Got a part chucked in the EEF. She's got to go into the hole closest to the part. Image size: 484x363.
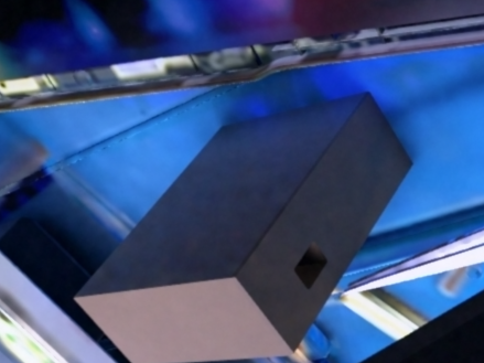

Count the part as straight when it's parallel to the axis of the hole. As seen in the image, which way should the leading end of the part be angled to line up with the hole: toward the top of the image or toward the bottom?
top

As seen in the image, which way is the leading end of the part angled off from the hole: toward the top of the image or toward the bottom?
bottom

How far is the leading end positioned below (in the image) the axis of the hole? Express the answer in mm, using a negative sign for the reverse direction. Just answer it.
+4

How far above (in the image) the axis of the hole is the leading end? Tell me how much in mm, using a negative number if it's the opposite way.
-4

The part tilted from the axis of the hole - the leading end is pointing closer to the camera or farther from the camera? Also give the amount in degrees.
3 degrees farther

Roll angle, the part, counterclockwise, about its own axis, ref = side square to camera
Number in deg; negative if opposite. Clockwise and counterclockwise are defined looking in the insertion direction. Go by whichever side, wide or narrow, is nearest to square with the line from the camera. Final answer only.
+30

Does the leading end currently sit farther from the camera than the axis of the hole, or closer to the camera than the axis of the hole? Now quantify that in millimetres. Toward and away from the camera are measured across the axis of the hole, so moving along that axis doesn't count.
7 mm farther

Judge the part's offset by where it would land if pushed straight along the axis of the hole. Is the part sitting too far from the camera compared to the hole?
Yes

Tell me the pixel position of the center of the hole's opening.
[311, 265]

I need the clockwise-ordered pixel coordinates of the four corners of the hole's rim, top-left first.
[313, 240], [328, 261], [308, 291], [293, 270]

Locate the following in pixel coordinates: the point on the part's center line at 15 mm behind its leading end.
[421, 264]

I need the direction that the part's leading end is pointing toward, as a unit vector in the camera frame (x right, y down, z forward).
[-0.78, 0.26, 0.57]

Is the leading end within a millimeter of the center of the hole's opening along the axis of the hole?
Yes

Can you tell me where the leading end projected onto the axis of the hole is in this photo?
[313, 265]

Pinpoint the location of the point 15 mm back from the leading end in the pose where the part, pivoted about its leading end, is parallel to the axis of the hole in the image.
[427, 279]

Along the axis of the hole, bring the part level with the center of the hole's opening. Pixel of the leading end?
[345, 288]

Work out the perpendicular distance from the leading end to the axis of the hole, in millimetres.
8

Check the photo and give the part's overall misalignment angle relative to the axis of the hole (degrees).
9
